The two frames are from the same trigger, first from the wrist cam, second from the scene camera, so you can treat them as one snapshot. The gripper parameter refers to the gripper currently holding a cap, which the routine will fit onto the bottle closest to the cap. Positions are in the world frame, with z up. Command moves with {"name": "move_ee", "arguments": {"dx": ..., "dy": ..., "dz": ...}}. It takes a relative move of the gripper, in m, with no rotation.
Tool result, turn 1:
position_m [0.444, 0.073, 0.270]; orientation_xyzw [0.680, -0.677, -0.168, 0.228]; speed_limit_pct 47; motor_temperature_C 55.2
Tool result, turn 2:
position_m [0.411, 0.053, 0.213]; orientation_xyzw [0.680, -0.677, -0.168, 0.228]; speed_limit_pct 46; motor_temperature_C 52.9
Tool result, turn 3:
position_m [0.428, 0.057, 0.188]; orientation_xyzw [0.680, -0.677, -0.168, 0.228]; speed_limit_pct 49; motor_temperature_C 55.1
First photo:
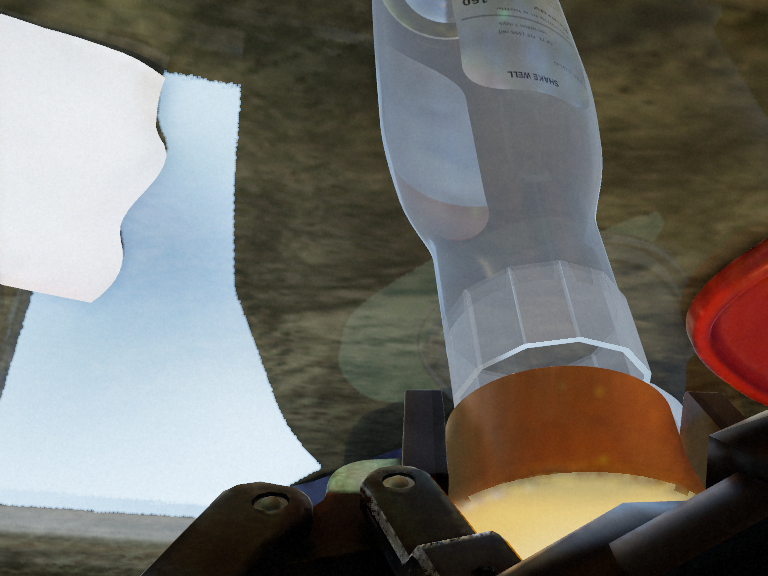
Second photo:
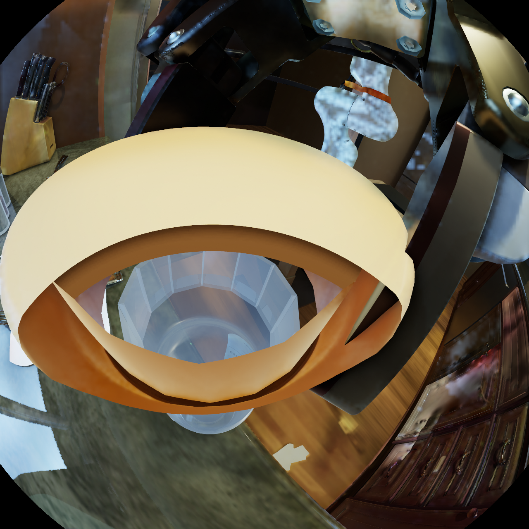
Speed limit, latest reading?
49%
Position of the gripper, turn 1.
[0.444, 0.073, 0.270]
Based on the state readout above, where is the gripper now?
[0.428, 0.057, 0.188]
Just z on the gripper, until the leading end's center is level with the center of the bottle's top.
{"name": "move_ee", "arguments": {"dx": 0.000, "dy": 0.000, "dz": -0.006}}
